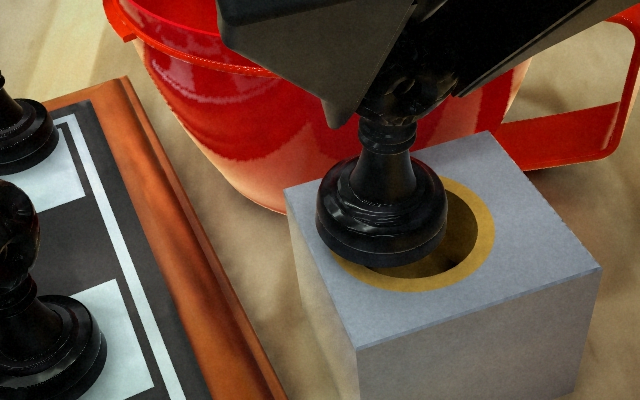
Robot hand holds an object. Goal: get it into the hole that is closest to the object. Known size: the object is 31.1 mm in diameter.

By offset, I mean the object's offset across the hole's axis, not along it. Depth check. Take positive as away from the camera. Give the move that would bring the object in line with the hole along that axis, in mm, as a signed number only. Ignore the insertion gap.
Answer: -1.0

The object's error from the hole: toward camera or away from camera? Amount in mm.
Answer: Away from camera, 1.0 mm.

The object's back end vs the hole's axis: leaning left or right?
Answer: right

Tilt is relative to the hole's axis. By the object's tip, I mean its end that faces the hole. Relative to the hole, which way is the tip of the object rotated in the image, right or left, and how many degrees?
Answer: Left, 4 degrees

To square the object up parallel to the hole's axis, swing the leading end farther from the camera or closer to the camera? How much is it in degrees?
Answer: closer, 1 deg

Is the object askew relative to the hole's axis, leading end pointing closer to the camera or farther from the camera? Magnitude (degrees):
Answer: farther, 1 deg

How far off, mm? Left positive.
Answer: 6.7 mm

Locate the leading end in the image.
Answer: [380, 218]

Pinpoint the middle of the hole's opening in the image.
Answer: [409, 227]

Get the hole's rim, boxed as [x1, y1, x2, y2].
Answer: [342, 182, 477, 278]

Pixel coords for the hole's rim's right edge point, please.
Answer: [477, 225]

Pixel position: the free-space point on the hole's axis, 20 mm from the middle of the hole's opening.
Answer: [408, 163]

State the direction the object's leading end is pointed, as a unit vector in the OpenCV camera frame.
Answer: [0.02, 0.71, 0.70]

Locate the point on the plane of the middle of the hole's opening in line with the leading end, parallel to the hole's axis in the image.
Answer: [381, 225]
